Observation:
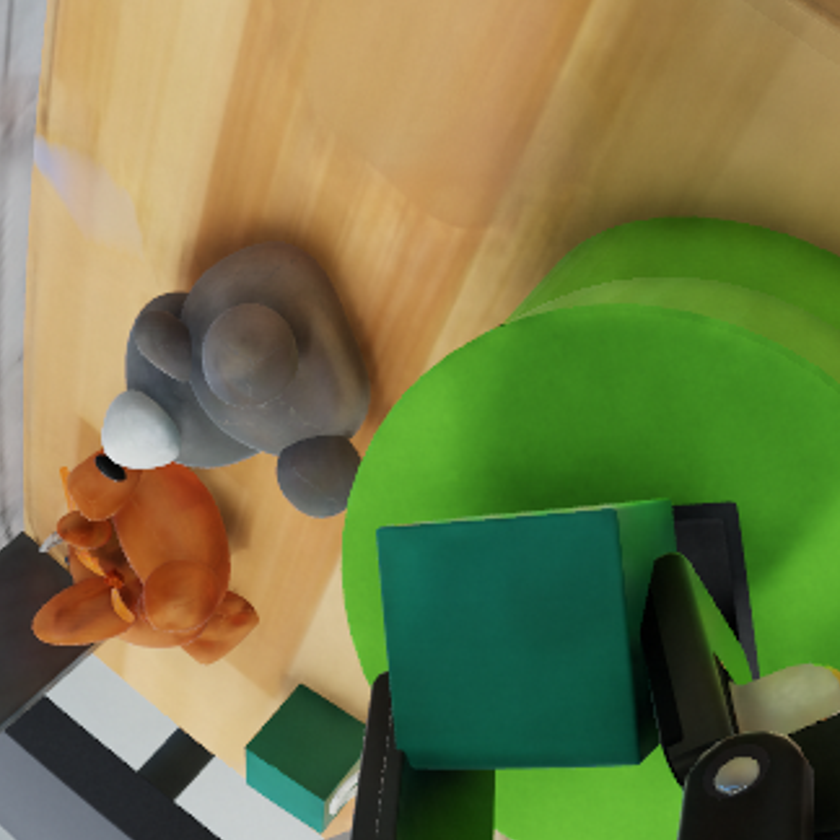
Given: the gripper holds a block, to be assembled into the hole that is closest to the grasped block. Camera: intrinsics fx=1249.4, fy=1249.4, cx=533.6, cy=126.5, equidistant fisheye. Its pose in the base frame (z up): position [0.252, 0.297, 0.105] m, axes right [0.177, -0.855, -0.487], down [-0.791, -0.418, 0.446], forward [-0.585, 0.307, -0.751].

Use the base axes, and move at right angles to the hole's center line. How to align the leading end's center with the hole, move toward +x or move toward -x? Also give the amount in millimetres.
-x, 1 mm

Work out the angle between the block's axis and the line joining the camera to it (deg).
18°

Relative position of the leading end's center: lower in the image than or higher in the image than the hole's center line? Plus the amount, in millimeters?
Higher, 4 mm

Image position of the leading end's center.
(576, 614)

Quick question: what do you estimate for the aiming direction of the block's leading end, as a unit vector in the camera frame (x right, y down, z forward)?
[0.32, 0.24, 0.92]

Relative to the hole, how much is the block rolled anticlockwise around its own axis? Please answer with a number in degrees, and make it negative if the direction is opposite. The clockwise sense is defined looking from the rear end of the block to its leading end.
2

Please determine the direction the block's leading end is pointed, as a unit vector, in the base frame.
[-0.67, -0.09, -0.73]

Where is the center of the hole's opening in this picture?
(630, 625)

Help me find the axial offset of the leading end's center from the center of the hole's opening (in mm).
7 mm

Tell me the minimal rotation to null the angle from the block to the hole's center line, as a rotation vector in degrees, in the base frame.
[5, -16, -2]

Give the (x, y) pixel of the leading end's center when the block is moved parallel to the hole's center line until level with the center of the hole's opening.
(593, 594)

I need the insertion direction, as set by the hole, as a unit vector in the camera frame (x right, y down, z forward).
[0.36, -0.04, 0.93]

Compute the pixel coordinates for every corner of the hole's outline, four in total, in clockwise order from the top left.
(511, 528), (722, 517), (749, 718), (545, 718)

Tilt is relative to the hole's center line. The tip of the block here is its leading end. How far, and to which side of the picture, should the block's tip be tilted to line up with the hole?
2° to the right

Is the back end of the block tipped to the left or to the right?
right

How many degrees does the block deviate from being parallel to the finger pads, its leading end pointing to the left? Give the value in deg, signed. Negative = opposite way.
-3

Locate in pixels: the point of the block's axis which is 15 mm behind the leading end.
(541, 629)

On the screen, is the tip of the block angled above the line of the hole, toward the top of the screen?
No

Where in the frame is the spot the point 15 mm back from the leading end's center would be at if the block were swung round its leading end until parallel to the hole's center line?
(536, 662)

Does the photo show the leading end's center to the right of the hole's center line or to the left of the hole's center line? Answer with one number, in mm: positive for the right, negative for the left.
-5

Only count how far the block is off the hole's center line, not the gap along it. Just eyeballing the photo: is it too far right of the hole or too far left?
It's too far left.

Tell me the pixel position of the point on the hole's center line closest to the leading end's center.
(614, 646)

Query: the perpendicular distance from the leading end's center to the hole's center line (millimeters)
7 mm
